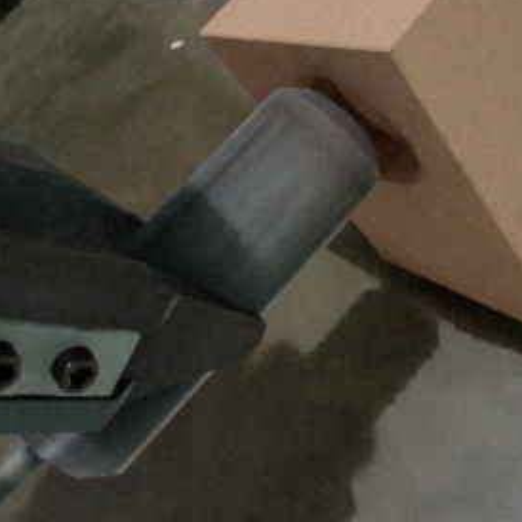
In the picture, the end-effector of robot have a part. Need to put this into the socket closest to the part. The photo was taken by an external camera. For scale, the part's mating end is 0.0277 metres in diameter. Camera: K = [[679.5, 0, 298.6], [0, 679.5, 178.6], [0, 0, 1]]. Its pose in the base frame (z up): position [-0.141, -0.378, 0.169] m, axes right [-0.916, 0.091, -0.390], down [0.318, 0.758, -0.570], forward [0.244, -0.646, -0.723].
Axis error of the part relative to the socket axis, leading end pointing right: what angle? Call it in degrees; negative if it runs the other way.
4

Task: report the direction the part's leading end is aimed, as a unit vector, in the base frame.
[-0.81, -0.59, 0.02]

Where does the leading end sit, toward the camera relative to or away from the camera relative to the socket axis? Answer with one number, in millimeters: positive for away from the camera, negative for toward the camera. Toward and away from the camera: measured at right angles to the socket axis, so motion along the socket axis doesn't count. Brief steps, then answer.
Leading end at [339, 124], socket at [355, 132]
Gap along the axis ≈ 2.2 mm
Pushed straight in, it lands at [346, 116]
Its miss has a component of 6.5 px toward the camera
Scale that way ≈ 1.81 px/mm
Offset = 6.5 / 1.81 = 3.6 mm
Final answer: -3.6

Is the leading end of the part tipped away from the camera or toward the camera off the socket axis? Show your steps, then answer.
If it were straight, the part would be seen about 70° from end-on
It's seen about 74° from end-on
Its back end leans 74 - 70 = 4° away from the camera, so its leading end points toward the camera
Final answer: toward

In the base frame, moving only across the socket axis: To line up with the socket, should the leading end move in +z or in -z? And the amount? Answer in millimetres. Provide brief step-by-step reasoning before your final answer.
Move right ≈ 3.3 mm, along [-0.50, 0.56, -0.66]
Move away from the camera ≈ 3.6 mm, along [0.44, -0.49, -0.75]
z: 3.3 × -0.66 + 3.6 × -0.75 = -4.9 mm
Final answer: -z, 4.9 mm

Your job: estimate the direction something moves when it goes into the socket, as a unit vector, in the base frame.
[-0.74, -0.67, 0.00]

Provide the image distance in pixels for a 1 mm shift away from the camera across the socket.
1.8

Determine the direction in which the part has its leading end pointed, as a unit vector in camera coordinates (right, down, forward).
[0.68, -0.71, 0.17]
